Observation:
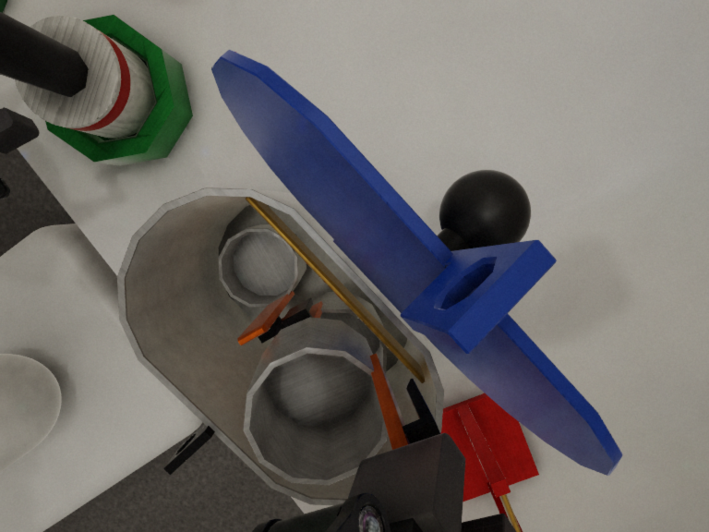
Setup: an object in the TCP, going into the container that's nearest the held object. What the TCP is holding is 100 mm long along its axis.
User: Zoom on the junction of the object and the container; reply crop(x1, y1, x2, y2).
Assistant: crop(120, 132, 520, 532)
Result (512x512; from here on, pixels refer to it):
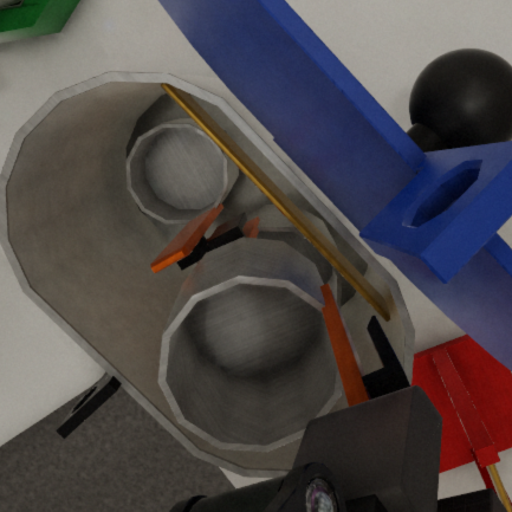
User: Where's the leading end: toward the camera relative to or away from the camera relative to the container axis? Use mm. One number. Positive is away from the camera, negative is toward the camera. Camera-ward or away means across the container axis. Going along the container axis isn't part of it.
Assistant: -19.5
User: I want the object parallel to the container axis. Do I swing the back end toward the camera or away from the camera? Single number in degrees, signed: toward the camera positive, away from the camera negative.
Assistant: -2
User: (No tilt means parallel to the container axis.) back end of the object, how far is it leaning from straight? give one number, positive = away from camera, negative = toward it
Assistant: -2°
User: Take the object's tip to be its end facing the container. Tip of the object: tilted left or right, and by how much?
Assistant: Left by 5°
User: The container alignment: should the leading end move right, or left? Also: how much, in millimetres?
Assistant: right, 5.9 mm
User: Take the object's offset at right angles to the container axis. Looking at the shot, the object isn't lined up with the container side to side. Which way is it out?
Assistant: Left
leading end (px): (254, 309)
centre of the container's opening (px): (275, 290)
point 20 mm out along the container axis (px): (272, 308)
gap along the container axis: 69.9 mm
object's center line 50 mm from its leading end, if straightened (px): (232, 399)
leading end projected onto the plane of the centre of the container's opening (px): (270, 246)
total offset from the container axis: 20.4 mm
